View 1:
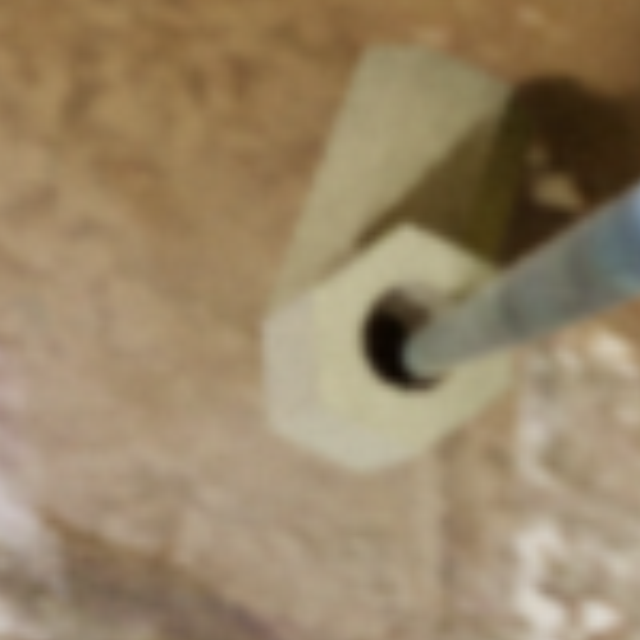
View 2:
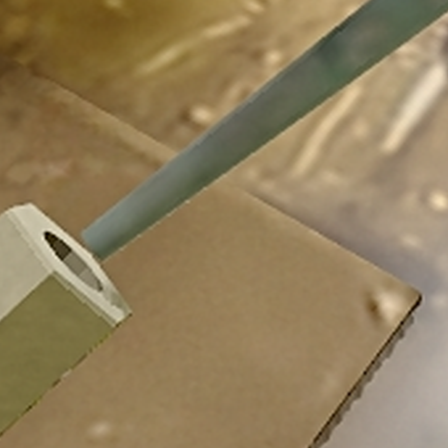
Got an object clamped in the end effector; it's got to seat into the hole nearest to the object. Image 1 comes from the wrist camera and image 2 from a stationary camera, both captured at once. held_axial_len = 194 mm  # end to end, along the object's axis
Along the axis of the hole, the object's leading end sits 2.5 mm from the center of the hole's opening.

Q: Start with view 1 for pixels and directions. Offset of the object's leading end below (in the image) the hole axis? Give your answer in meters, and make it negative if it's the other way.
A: +0.001

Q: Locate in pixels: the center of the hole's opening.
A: (414, 336)

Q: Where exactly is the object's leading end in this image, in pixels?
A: (425, 354)

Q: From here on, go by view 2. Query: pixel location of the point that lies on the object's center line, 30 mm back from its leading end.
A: (340, 55)

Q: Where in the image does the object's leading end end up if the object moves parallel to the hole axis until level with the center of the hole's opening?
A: (72, 265)

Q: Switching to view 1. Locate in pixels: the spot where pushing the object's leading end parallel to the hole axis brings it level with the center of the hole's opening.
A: (420, 356)

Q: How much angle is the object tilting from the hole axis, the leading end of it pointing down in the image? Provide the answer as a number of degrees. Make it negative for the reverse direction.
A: +3

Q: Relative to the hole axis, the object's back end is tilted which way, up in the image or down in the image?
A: Up

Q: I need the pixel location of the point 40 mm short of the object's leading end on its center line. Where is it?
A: (575, 279)

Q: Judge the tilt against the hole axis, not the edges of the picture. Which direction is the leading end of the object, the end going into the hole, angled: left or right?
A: left

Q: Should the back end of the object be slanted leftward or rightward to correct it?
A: It should be slanted leftward.

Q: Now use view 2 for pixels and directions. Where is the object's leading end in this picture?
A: (92, 247)

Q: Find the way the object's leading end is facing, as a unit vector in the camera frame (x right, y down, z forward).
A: [-0.79, 0.61, -0.03]

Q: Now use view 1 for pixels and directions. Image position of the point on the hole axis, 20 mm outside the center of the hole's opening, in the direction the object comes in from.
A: (459, 313)

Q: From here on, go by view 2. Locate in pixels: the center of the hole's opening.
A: (73, 261)

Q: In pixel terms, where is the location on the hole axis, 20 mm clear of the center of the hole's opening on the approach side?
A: (225, 120)
